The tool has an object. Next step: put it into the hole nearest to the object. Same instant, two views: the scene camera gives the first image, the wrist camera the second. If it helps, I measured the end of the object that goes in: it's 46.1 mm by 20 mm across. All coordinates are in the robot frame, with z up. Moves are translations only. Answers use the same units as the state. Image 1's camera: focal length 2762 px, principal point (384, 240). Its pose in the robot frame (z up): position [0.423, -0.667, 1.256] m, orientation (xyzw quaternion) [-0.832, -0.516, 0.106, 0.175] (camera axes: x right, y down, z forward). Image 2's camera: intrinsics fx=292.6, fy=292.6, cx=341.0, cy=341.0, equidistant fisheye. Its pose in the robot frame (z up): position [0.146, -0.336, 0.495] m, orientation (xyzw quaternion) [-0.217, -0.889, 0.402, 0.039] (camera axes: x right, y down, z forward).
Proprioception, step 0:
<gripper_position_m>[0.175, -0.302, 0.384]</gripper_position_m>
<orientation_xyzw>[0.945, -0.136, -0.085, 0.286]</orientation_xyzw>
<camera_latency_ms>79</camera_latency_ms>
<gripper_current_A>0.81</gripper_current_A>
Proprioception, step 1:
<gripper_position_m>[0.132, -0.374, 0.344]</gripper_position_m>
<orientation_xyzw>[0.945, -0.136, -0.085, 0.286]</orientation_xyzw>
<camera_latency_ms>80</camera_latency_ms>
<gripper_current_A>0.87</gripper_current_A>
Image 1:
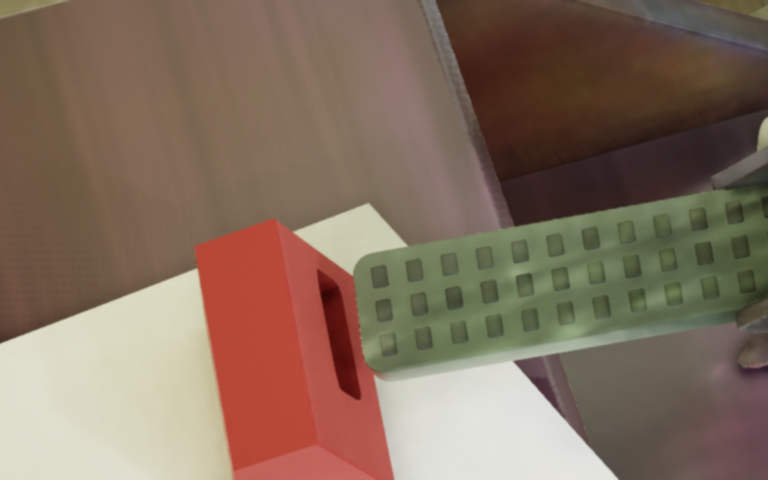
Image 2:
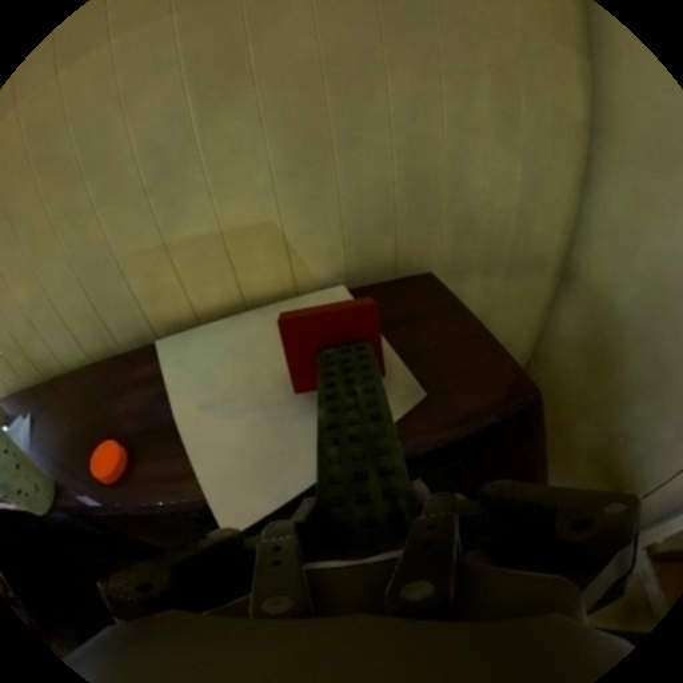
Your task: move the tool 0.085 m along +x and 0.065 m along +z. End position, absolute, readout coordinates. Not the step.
[0.217, -0.374, 0.409]
